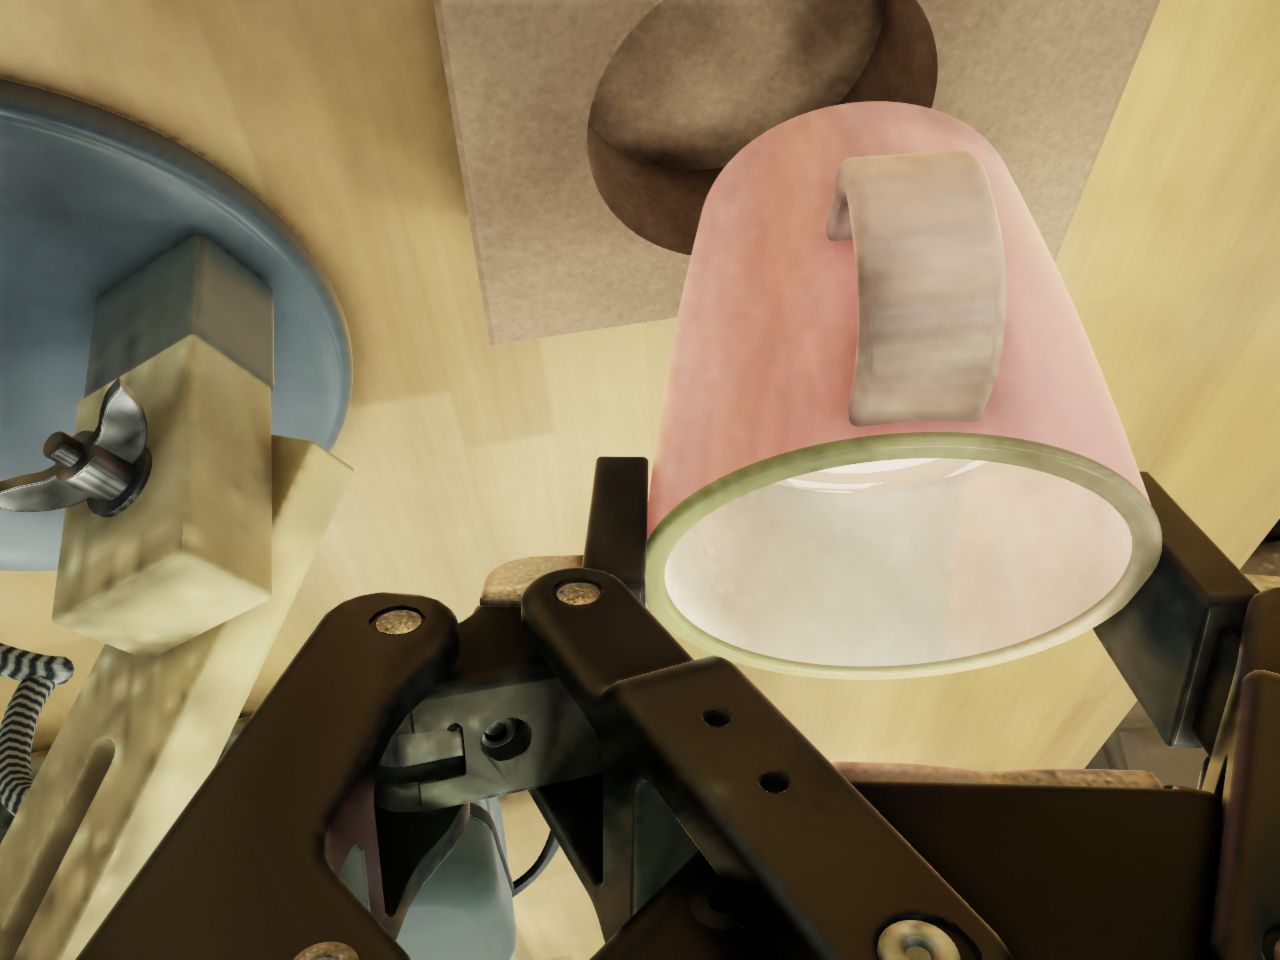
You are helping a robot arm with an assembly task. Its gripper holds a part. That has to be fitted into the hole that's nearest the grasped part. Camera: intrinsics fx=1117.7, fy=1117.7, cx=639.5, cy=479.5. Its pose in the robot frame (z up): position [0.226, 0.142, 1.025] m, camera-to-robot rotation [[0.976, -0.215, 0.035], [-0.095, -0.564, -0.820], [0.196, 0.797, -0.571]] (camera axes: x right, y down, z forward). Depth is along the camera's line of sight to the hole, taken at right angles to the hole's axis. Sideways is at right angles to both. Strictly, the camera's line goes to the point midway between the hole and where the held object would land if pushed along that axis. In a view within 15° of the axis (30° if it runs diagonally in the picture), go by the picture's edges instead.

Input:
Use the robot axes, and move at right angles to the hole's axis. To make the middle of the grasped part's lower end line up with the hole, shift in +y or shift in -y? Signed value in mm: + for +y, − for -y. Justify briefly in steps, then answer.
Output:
Move right ≈ -6.8 mm, along [0.94, 0.33, 0.00]
Move away from the camera ≈ -8.2 mm, along [0.33, -0.94, 0.00]
y: -6.8 × 0.33 + -8.2 × -0.94 = 5.5 mm
Answer: 5.5

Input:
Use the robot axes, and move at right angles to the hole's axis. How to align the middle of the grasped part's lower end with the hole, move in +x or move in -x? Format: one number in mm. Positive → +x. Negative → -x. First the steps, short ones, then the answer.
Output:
Move right ≈ -6.8 mm, along [0.94, 0.33, 0.00]
Move away from the camera ≈ -8.2 mm, along [0.33, -0.94, 0.00]
x: -6.8 × 0.94 + -8.2 × 0.33 = -9.1 mm
Answer: -9.1

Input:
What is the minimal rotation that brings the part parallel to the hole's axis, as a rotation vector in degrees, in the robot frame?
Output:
[-2, 13, 0]

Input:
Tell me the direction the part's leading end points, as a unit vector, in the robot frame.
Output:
[0.23, 0.04, -0.97]

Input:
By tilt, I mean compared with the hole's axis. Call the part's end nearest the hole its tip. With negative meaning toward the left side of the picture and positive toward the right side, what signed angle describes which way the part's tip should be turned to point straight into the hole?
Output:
-13°

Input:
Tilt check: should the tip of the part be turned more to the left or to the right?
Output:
left

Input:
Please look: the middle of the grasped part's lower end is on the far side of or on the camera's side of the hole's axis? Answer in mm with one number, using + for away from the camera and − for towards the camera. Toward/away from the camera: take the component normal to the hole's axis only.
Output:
8.2

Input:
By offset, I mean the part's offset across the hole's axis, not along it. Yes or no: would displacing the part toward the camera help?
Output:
Yes

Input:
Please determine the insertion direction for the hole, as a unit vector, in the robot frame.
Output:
[0.00, 0.00, -1.00]
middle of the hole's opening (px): (763, 123)
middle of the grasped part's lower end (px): (852, 220)
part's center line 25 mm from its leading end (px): (865, 339)
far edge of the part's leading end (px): (889, 312)
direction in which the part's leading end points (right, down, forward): [0.03, -0.85, 0.53]
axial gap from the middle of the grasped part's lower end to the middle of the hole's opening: 21.4 mm
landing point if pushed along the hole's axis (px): (815, 138)
